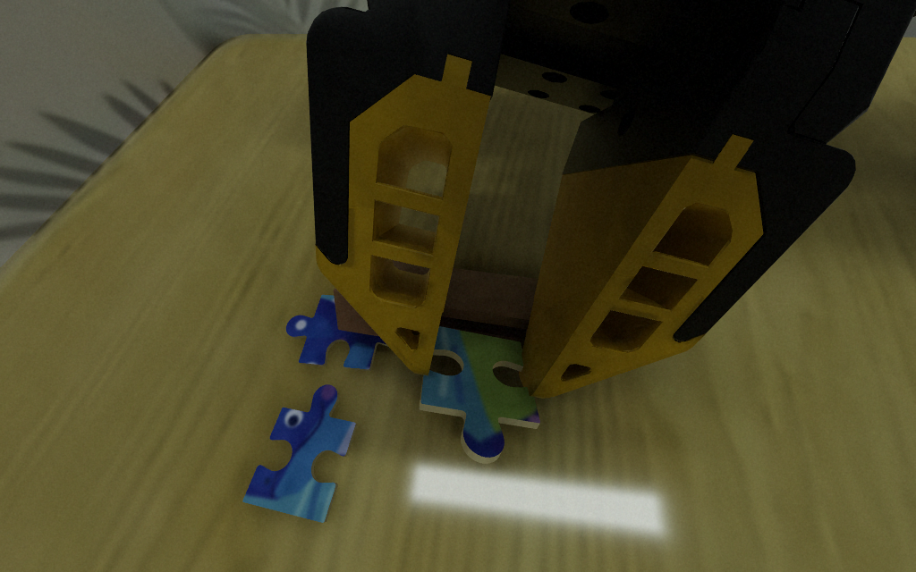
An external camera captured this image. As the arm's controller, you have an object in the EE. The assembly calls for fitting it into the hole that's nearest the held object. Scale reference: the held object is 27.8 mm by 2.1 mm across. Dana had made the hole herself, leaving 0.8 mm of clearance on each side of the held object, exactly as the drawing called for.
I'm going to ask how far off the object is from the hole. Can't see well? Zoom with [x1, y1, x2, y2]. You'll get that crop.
[340, 260, 550, 470]
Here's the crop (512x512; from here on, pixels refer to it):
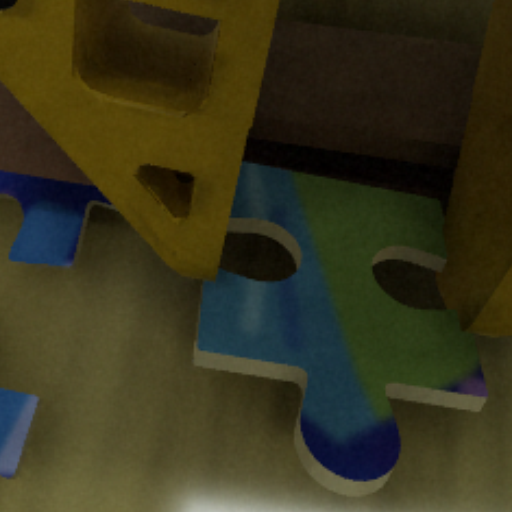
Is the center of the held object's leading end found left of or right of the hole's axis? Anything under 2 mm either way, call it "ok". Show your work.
Leading end at (328, 184), hole at (337, 163)
Gap along the axis ≈ 4.8 mm
Pushed straight in, it lands at (334, 163)
Its miss has a component of 3.3 px left
Scale that way ≈ 7.93 px/mm
Offset = 3.3 / 7.93 = 0.4 mm
So: ok
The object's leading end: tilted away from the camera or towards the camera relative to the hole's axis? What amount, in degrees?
towards, 1 degree
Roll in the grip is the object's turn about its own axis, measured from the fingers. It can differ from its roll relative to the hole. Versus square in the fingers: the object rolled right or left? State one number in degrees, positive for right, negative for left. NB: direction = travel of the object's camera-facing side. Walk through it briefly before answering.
Across its leading end, its midline runs from (215, 163) to (436, 205)
Square in the fingers, that would run from (216, 163) to (436, 206)
So it's rolled about 0°
So: 0
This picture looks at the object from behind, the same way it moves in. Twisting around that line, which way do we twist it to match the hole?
Counterclockwise.
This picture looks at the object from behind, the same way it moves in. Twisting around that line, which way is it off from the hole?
Clockwise.
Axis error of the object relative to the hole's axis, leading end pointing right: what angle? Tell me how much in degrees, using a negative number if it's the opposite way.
-12
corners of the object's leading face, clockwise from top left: (217, 156), (439, 199), (434, 212), (214, 170)
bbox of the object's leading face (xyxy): [214, 156, 439, 212]
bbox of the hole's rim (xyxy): [224, 133, 457, 193]
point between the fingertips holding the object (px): (332, 282)
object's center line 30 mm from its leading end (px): (343, 389)
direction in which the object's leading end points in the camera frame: [-0.01, -0.50, 0.87]
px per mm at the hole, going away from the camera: 6.6
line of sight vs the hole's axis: 34 degrees
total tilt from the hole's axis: 12 degrees
